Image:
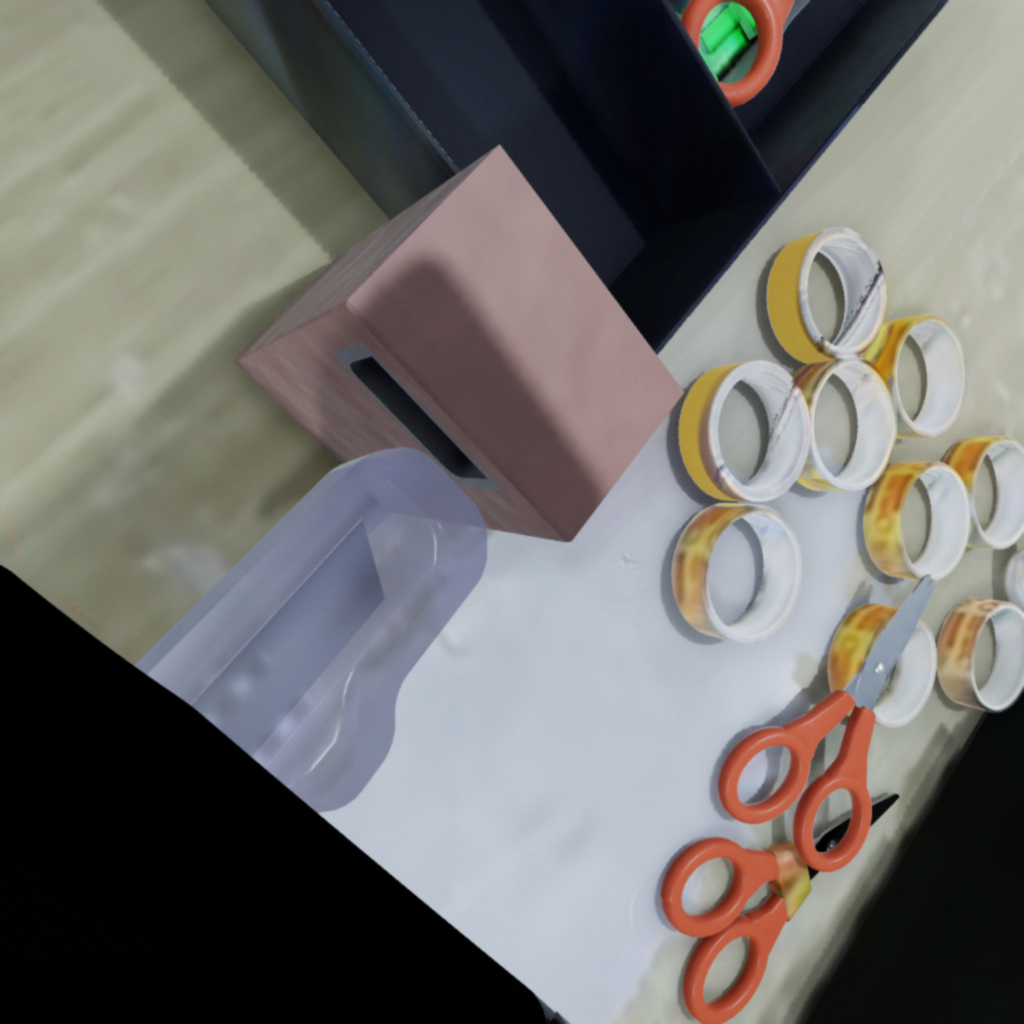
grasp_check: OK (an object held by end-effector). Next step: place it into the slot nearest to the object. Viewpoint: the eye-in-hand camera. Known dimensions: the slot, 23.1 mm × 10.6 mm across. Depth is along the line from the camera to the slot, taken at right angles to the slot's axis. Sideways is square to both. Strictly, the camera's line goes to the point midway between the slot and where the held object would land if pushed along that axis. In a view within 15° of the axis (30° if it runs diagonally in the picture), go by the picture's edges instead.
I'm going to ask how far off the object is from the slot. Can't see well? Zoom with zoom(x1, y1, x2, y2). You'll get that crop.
zoom(80, 330, 610, 860)
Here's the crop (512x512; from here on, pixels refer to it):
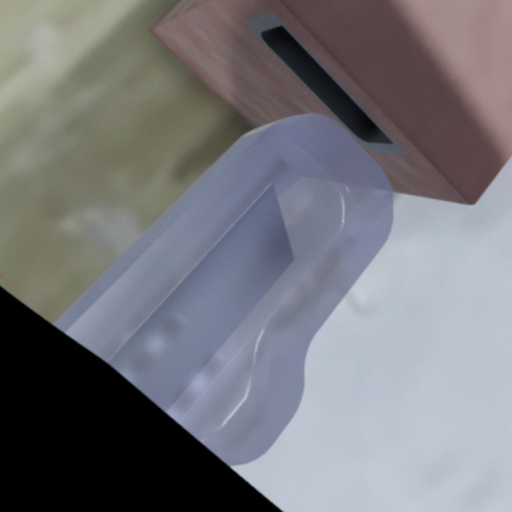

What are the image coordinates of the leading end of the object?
(346, 154)

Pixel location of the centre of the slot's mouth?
(325, 88)

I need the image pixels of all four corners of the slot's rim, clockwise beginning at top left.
(256, 33), (282, 25), (394, 143), (361, 142)

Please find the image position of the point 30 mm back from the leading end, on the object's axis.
(198, 324)

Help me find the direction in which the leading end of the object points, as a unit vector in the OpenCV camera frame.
[0.53, -0.68, 0.50]

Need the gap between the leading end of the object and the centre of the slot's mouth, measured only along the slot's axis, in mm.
6.6 mm

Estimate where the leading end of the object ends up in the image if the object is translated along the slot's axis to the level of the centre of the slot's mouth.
(375, 119)

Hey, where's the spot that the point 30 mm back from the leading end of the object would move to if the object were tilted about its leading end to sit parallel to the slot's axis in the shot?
(197, 330)

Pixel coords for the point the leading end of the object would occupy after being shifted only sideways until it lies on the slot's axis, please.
(295, 122)

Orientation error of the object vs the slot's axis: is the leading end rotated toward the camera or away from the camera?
away

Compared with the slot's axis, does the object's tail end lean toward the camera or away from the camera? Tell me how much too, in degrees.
toward, 13 degrees

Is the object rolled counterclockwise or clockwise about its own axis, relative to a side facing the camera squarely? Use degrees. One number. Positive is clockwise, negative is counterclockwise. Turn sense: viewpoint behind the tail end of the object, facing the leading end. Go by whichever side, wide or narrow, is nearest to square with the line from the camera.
+19

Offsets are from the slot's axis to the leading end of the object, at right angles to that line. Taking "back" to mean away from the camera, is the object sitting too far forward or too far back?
too far forward
